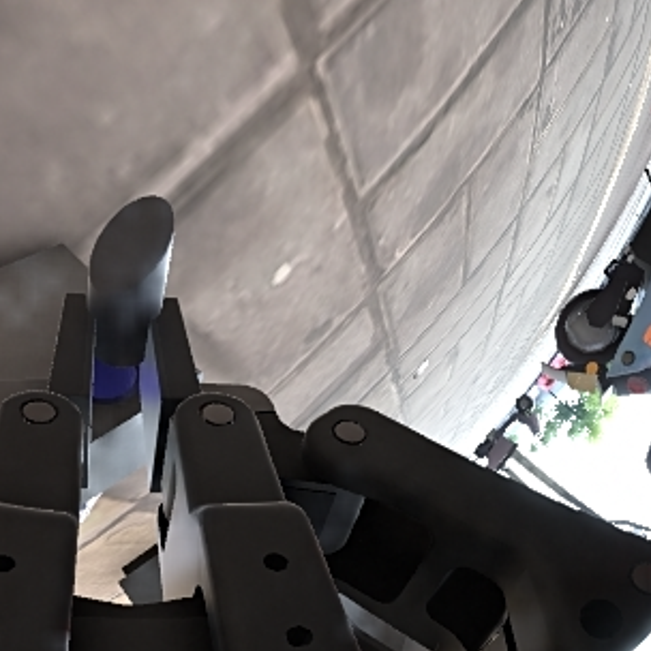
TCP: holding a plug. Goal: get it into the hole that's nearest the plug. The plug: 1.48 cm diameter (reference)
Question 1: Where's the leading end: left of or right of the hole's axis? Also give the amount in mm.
right, 3.1 mm
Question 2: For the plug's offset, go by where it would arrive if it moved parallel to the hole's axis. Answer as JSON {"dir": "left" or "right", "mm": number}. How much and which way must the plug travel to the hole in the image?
{"dir": "left", "mm": 3.1}
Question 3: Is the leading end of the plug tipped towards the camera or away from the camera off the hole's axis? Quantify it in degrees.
0°
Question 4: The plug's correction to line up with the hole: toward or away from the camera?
Away
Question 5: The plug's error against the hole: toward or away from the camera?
Toward
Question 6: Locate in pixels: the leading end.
(119, 346)
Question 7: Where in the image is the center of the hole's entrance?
(102, 371)
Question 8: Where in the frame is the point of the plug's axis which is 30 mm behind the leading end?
(130, 240)
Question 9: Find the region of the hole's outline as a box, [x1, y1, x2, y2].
[69, 346, 136, 398]
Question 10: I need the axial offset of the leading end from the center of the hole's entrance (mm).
12.1 mm
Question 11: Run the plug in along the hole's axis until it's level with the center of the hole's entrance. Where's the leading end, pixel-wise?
(115, 379)
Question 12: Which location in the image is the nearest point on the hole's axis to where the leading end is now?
(105, 338)
